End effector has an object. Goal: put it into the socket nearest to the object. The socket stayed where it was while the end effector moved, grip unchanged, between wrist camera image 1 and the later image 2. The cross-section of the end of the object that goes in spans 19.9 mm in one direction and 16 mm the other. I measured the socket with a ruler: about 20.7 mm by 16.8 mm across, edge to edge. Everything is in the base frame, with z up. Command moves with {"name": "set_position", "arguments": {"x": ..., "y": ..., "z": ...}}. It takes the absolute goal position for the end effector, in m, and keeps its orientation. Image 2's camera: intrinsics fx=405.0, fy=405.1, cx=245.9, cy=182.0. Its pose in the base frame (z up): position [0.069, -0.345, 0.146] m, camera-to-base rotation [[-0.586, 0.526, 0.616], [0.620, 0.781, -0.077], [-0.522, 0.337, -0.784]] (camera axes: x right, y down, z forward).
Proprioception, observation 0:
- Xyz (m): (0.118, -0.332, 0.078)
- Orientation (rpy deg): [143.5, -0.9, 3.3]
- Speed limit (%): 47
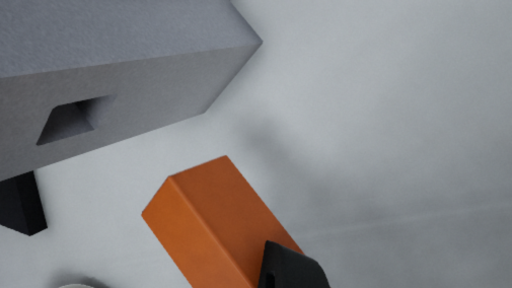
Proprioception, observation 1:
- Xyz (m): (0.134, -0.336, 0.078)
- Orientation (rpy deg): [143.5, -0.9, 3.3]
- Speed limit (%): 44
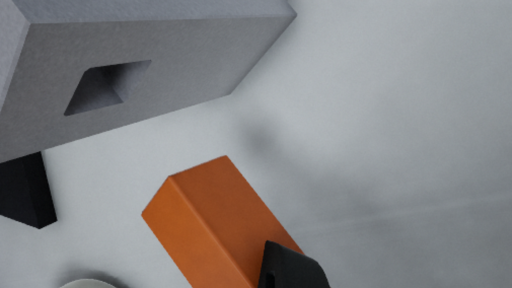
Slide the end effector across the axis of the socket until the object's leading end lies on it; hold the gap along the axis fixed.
{"name": "set_position", "arguments": {"x": 0.137, "y": -0.336, "z": 0.076}}
